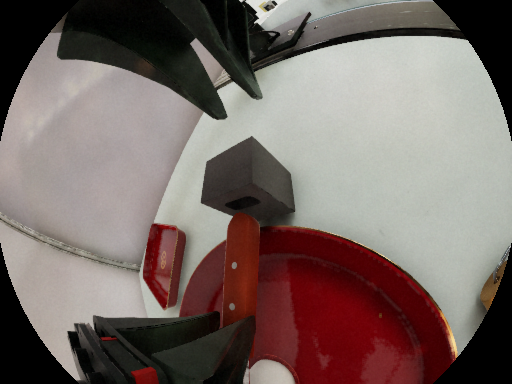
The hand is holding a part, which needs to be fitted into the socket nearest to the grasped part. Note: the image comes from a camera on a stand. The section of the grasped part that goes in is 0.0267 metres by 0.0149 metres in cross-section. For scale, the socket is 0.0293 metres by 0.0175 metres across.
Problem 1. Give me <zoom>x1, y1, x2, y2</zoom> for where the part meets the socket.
<zoom>160, 170, 320, 330</zoom>
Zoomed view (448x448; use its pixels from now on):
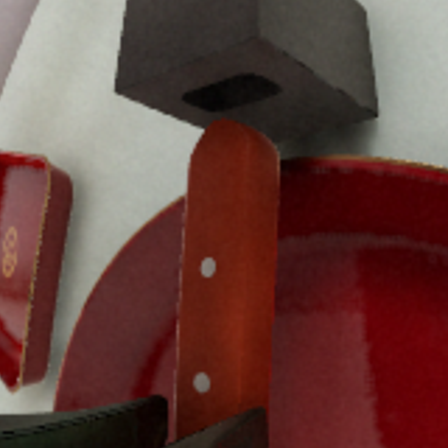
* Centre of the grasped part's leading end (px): (235, 128)
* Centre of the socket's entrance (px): (230, 94)
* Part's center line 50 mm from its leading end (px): (225, 297)
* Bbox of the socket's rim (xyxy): [180, 73, 281, 111]
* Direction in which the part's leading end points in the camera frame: [0.03, -0.85, 0.53]
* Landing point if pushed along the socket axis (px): (235, 105)
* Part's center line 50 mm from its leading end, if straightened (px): (235, 298)
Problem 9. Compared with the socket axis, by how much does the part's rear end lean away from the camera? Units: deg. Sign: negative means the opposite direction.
-4
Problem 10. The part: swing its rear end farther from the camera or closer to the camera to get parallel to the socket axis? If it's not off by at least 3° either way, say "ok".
Farther
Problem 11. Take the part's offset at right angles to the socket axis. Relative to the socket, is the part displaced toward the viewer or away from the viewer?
Away from the viewer
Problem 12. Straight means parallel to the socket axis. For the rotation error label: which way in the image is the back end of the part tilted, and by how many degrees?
Left, 3°
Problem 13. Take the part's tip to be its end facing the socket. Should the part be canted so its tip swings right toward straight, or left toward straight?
Left
